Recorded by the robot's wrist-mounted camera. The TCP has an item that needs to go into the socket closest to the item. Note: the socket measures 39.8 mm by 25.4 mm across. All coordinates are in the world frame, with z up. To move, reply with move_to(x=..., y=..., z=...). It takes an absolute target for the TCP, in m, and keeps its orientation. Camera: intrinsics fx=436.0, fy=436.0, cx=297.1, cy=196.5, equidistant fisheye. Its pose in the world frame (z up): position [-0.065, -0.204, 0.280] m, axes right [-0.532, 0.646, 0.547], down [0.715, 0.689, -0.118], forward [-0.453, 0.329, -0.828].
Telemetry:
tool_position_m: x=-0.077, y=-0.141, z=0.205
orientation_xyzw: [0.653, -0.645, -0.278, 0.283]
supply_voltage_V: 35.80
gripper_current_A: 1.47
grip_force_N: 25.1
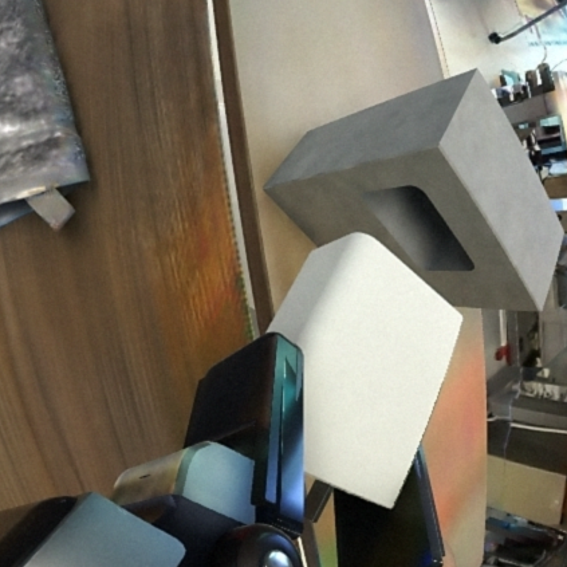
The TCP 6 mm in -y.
move_to(x=-0.077, y=-0.147, z=0.205)
